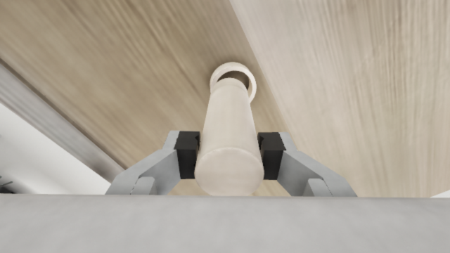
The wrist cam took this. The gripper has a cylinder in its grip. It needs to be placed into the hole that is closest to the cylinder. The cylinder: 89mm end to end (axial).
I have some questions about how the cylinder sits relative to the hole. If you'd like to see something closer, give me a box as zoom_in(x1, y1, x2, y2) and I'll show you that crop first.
zoom_in(110, 30, 310, 230)
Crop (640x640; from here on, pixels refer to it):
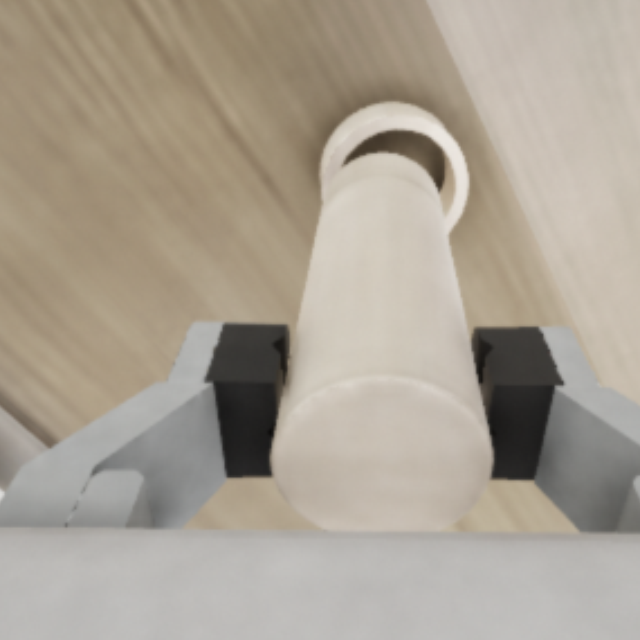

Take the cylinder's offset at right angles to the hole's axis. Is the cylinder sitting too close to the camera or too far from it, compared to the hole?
Too close

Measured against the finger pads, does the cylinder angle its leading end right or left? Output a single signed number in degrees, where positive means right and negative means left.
0.8

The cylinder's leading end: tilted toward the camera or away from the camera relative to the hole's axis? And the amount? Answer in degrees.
Away, 1.8°

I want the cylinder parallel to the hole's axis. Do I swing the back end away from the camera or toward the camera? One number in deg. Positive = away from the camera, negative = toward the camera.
1.8

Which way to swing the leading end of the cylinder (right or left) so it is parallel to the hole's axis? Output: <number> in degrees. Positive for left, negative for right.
5.5

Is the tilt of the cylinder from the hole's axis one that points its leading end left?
No

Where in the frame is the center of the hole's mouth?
(396, 190)

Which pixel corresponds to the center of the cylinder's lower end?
(381, 210)

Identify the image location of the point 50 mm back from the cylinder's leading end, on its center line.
(383, 313)

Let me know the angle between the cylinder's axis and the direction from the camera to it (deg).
21.8°

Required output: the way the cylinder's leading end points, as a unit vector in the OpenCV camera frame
[0.01, -0.51, 0.86]

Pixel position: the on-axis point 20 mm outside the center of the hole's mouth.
(406, 219)

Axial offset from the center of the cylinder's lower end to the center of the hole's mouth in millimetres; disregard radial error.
15 mm

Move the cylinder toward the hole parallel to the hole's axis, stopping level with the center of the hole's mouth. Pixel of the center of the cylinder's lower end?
(375, 189)

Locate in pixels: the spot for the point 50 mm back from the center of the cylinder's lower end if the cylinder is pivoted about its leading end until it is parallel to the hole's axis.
(410, 312)
